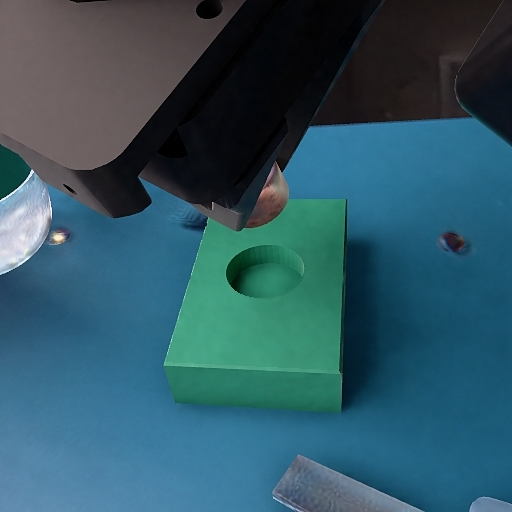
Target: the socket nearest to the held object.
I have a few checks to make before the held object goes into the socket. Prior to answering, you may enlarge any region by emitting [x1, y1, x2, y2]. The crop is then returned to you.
[160, 150, 340, 330]
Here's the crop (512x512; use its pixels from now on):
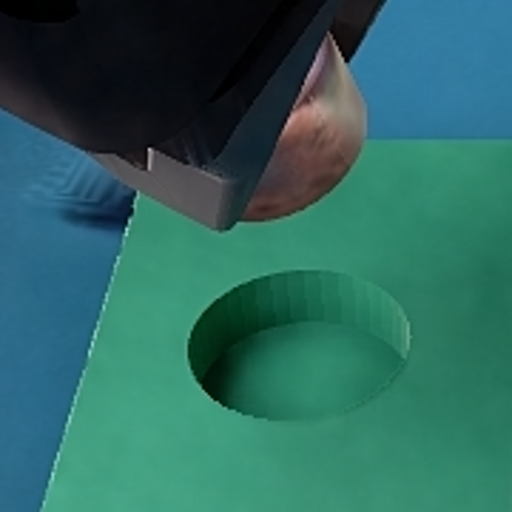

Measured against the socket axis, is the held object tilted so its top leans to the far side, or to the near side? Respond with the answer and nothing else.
near side

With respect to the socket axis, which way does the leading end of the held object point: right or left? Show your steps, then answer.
Leading end at (274, 140)
10 mm back along its center line: (244, 86)
If it were straight, that would be at (265, 66)
The difference has a component of 23.4 px left
At about 9.26 px/mm, that's 23.4 / 9.26 = 2.5 mm
Its top leans asin(2.5 / 10) = 14° that way, so its leading end points right
So: right

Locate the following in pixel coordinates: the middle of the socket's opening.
(298, 340)

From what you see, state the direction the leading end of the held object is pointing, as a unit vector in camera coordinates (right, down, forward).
[0.32, 0.51, 0.80]

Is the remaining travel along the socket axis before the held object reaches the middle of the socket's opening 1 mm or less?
no

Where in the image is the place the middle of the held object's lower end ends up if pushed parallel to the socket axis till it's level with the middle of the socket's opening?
(297, 338)
